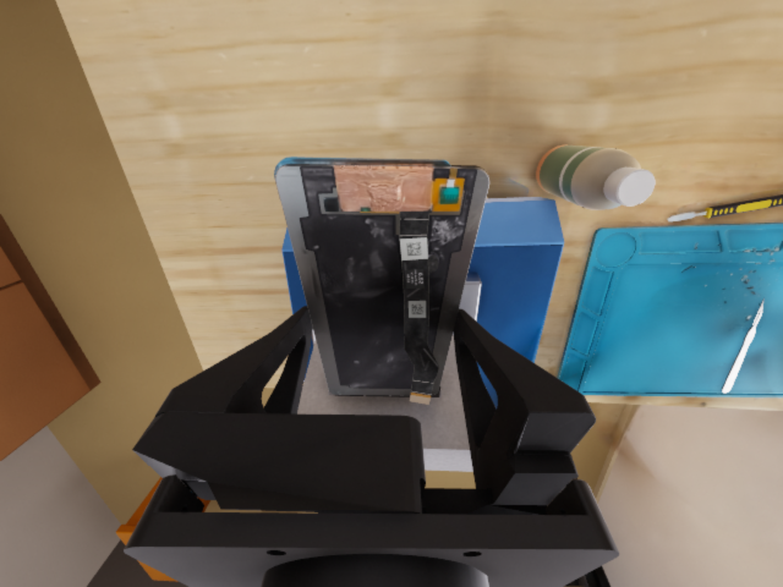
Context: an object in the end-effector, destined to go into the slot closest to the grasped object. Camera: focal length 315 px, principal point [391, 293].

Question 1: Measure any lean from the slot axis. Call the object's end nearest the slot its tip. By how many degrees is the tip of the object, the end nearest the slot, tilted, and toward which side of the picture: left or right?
4° to the left
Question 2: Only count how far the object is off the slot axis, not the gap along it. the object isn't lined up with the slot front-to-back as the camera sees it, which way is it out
forward, toward the camera
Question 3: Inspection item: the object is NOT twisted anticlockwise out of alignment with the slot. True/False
False
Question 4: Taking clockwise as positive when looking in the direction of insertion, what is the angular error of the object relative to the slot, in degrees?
-2°
